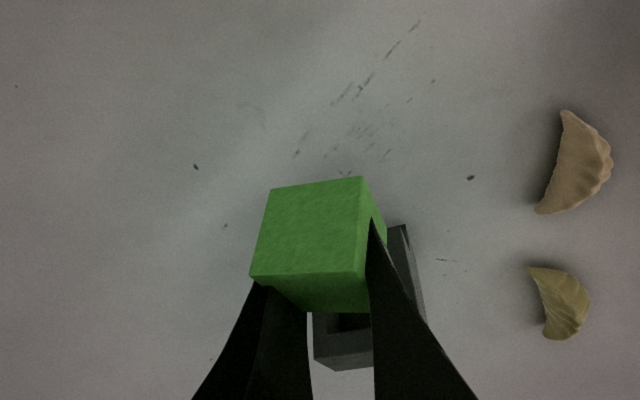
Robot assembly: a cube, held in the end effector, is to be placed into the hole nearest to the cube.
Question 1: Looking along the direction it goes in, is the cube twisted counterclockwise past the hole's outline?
No.

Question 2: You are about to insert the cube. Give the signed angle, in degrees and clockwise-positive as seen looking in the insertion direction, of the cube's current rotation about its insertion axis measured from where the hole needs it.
+10°
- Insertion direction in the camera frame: [0.37, 0.55, 0.75]

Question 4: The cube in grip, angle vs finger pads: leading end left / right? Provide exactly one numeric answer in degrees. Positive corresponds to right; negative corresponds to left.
0

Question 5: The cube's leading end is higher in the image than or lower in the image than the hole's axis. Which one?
Lower
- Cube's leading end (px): [342, 269]

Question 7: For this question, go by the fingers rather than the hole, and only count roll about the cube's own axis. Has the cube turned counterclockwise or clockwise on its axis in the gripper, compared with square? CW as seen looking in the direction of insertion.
Clockwise
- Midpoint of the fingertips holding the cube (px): [326, 228]
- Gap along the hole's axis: 36.2 mm
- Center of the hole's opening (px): [359, 291]
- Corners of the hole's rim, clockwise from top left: [323, 266], [390, 251], [403, 322], [327, 334]

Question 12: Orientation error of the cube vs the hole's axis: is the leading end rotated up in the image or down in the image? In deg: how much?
Down, 1°
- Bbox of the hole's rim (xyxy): [323, 251, 403, 334]
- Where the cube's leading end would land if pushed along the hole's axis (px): [367, 301]
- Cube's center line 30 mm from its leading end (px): [311, 230]
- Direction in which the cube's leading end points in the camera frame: [0.37, 0.57, 0.74]
